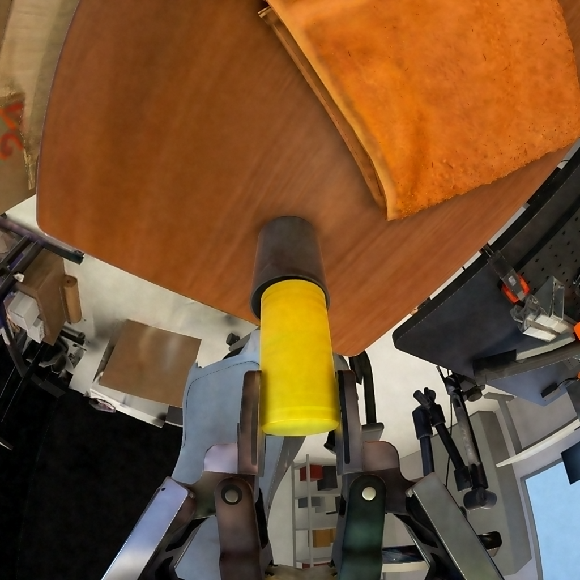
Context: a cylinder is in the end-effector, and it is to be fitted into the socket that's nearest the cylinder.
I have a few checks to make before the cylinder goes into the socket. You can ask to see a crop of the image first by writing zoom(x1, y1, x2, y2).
zoom(100, 150, 450, 500)
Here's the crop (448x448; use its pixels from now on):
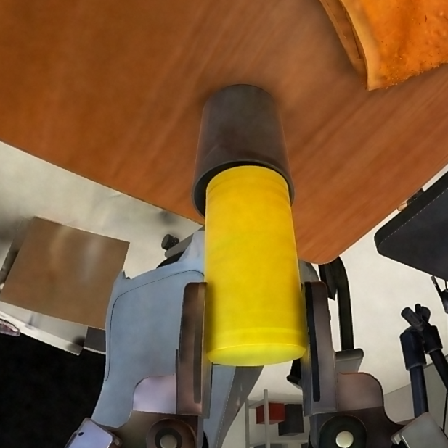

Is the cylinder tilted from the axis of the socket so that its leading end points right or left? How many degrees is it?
1° left

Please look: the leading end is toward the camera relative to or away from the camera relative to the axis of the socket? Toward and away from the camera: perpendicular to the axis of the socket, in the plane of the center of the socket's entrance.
Toward

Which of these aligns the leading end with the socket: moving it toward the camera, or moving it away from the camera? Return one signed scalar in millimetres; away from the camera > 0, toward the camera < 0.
+18.1

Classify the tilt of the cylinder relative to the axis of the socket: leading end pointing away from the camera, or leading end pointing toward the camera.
Toward

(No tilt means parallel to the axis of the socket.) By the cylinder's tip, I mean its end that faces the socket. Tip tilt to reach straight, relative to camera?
8° away from the camera.

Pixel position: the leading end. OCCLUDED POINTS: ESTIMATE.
(247, 192)

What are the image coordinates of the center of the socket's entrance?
(242, 198)

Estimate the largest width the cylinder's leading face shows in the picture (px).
81

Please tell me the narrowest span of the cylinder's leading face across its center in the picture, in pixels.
49

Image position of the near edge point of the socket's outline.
(241, 161)

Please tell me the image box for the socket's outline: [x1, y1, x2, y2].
[194, 161, 291, 229]

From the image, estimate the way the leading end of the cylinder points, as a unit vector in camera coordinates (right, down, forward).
[-0.04, -0.77, 0.63]

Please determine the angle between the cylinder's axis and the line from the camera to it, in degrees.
53

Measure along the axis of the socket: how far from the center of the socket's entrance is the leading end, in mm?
14.3 mm

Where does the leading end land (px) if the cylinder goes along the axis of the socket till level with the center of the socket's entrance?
(246, 166)

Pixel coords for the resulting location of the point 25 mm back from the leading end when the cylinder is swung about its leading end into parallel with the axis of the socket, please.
(249, 247)
